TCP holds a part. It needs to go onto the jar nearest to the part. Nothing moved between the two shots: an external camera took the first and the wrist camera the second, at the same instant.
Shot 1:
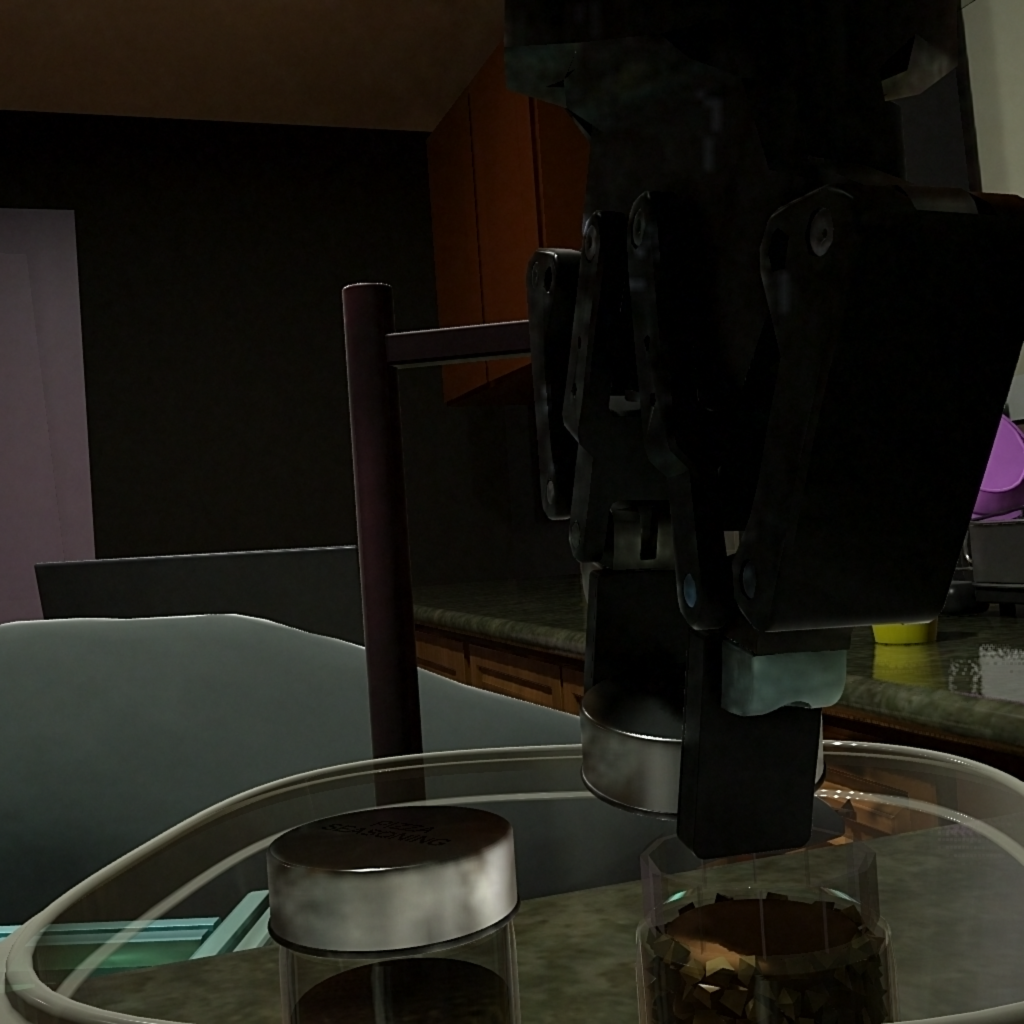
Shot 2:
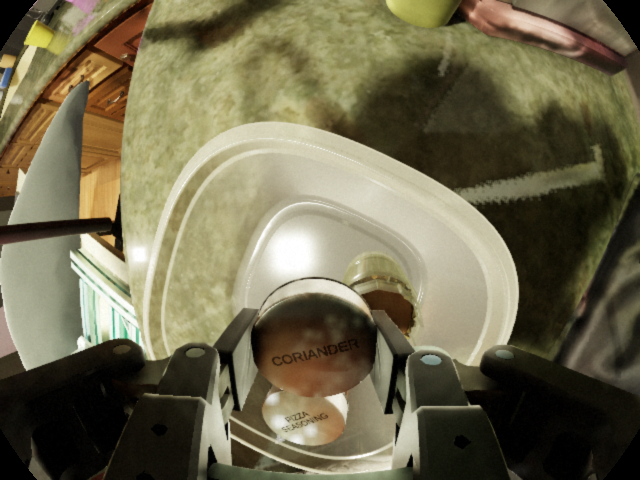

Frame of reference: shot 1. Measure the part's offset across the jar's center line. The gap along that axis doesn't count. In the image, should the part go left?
No

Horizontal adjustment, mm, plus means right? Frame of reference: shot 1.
8 mm

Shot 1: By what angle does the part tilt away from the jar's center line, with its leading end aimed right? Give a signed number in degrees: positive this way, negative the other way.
-1

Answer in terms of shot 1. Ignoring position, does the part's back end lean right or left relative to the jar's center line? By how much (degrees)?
right, 1°

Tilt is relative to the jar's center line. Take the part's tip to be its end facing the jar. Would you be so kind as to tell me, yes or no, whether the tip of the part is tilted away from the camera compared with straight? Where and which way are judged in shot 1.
Yes

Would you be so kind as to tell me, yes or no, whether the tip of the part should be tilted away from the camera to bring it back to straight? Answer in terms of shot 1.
No

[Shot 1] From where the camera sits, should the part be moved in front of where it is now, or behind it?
in front

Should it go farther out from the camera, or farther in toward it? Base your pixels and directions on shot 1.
Farther in toward the camera, 23 mm.

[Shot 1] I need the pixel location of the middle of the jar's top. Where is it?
(755, 852)

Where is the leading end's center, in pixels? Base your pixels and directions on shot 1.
(701, 771)

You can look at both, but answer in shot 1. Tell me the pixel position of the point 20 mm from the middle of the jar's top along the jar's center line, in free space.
(746, 730)

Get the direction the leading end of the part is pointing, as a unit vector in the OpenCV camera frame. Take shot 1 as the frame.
[0.08, 0.98, 0.18]

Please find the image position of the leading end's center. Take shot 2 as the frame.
(315, 331)

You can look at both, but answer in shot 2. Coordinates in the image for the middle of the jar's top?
(378, 330)

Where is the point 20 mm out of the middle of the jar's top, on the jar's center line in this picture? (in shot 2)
(380, 356)

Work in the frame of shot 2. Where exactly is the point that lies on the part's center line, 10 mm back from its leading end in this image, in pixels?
(315, 345)

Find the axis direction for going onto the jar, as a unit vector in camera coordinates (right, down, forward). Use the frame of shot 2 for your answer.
[0.18, -0.11, 0.98]

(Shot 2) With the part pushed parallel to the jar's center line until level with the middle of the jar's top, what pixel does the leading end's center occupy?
(319, 322)

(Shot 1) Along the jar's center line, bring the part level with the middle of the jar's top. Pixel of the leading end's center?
(704, 818)

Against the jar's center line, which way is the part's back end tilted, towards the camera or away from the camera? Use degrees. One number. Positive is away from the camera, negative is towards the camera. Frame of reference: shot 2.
2

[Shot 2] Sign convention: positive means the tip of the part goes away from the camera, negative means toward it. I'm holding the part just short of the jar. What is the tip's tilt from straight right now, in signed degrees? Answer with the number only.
-2
